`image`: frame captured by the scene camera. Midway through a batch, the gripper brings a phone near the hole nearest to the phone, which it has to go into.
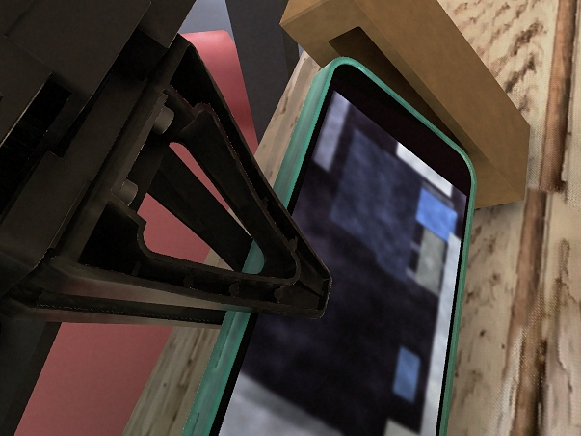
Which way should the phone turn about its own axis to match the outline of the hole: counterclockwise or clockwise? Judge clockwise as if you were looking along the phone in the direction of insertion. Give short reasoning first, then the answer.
Across its leading end, its midline runs from (343, 61) to (458, 158)
Matched to the hole, that would run from (355, 54) to (445, 163)
So it's rolled about 11° counterclockwise
So: Clockwise
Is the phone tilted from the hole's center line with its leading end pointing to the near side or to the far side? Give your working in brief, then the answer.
If it were straight, the phone would be seen about 50° from end-on
It's seen about 45° from end-on
Its back end leans 50 - 45 = 5° to the near side, so its leading end points to the far side
So: Far side
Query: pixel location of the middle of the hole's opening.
(407, 105)
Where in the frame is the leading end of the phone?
(403, 112)
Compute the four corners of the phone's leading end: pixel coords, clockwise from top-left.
(334, 68), (352, 54), (469, 153), (448, 162)
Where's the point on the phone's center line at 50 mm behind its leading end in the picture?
(379, 215)
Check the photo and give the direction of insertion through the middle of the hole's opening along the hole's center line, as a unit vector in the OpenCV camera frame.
[0.28, -0.83, 0.48]
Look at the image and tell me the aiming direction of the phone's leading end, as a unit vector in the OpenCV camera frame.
[0.29, -0.79, 0.54]
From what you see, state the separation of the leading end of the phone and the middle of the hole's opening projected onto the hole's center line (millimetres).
3.9 mm
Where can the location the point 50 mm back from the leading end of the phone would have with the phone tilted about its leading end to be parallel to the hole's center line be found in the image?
(379, 222)
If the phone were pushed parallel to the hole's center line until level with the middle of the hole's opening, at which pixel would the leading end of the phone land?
(405, 104)
